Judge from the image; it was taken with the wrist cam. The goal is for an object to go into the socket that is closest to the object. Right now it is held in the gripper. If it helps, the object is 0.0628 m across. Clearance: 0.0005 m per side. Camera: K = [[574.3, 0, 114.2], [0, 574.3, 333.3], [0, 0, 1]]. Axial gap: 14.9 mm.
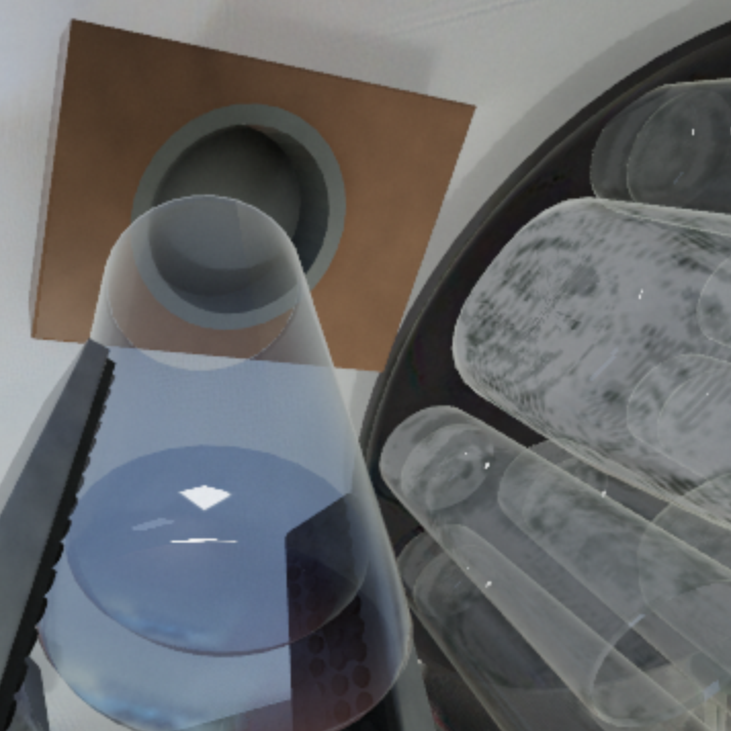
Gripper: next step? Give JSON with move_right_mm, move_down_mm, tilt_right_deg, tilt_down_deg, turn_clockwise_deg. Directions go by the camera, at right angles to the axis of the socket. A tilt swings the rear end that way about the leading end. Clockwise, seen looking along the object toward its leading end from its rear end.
{"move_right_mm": 17.7, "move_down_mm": -18.0, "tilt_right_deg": 16, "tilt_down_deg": -8, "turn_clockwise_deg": 0}
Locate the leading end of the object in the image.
[200, 290]
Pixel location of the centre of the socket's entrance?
[240, 224]
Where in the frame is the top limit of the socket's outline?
[248, 123]
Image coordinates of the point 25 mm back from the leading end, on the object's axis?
[202, 327]
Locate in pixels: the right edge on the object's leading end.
[299, 297]
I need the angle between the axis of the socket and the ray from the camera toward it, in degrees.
24
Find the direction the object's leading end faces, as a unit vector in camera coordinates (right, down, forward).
[0.11, -0.49, 0.87]
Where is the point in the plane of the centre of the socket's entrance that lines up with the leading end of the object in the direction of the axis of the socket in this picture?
[187, 278]
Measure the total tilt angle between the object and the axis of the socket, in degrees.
18
